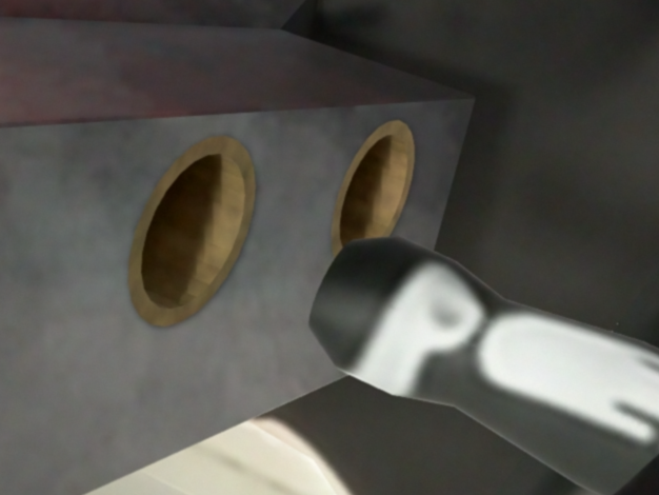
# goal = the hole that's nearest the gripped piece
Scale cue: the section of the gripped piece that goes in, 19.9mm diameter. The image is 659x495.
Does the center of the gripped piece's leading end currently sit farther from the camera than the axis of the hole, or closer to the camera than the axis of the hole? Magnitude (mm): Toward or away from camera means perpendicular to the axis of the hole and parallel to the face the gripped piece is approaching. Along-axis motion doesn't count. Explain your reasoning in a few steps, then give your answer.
Leading end at [334, 285], hole at [195, 231]
Gap along the axis ≈ 18.4 mm
Pushed straight in, it lands at [222, 241]
Its miss has a component of 28.4 px farther from the camera
Scale that way ≈ 3.69 px/mm
Offset = 28.4 / 3.69 = 7.7 mm
=> farther, 7.7 mm
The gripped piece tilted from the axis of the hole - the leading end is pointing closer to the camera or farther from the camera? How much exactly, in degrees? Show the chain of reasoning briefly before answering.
If it were straight, the gripped piece would be seen about 66° from end-on
It's seen about 76° from end-on
Its back end leans 76 - 66 = 10° farther from the camera, so its leading end points closer to the camera
=> closer, 10 degrees
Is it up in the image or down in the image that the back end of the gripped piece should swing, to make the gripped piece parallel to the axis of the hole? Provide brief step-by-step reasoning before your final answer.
Leading end at [334, 285]
30 mm back along its center line: [531, 376]
If it were straight, that would be at [529, 363]
The difference has a component of 11.8 px down in the image
At about 7.57 px/mm, that's 11.8 / 7.57 = 1.6 mm
Its back end leans asin(1.6 / 30) = 3° that way, so its leading end points up in the image
=> up
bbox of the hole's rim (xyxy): [141, 153, 244, 308]
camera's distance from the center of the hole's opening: 19.0 cm
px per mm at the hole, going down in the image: 7.4
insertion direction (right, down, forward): [-0.91, -0.32, 0.27]
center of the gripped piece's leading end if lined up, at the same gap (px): [311, 277]
